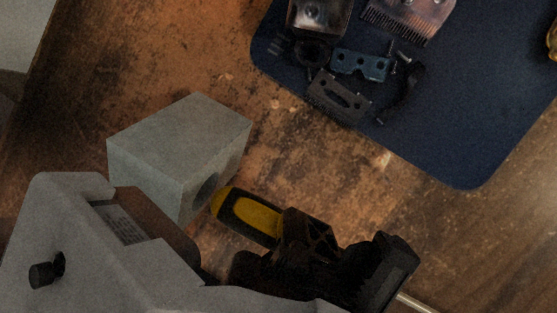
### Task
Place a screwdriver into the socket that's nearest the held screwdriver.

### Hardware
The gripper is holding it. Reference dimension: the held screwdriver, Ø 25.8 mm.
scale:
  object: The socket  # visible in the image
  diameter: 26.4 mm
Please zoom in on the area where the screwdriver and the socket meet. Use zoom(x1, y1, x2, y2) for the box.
zoom(180, 120, 310, 250)
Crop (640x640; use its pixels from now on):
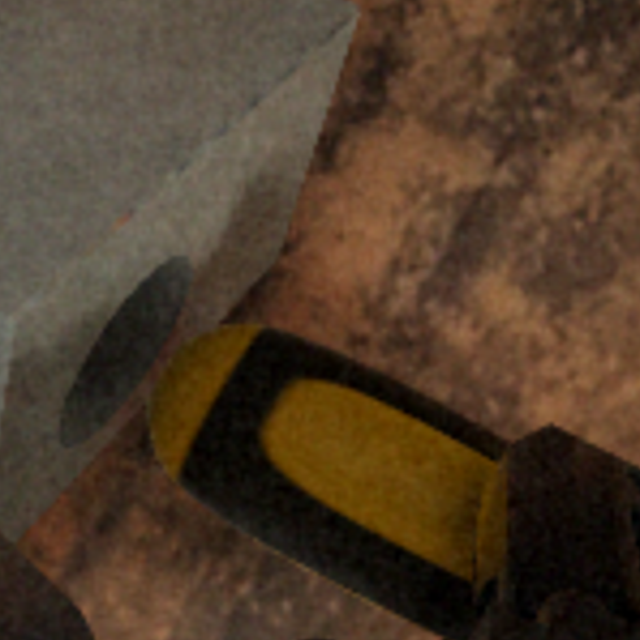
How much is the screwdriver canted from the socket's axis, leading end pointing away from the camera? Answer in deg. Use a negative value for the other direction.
-4
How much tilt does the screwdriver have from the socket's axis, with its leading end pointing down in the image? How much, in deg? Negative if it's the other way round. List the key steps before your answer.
Leading end at (161, 370)
30 mm back along its center line: (371, 483)
If it were straight, that would be at (365, 491)
The difference has a component of 9.7 px up in the image
At about 8.22 px/mm, that's 9.7 / 8.22 = 1.2 mm
Its rear end leans asin(1.2 / 30) = 2° that way, so its leading end points down in the image
Final answer: +2
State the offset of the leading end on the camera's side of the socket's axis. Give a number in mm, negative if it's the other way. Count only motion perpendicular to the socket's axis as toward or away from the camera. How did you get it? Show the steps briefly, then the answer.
Leading end at (161, 370), socket at (128, 350)
Gap along the axis ≈ 2.3 mm
Pushed straight in, it lands at (146, 361)
Its miss has a component of 20.9 px away from the camera
Scale that way ≈ 2.14 px/mm
Offset = 20.9 / 2.14 = 9.8 mm
Final answer: -9.8
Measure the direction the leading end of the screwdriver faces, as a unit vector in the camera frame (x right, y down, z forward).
[-0.88, -0.47, 0.03]
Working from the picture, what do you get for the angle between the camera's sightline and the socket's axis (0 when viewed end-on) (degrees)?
75 deg
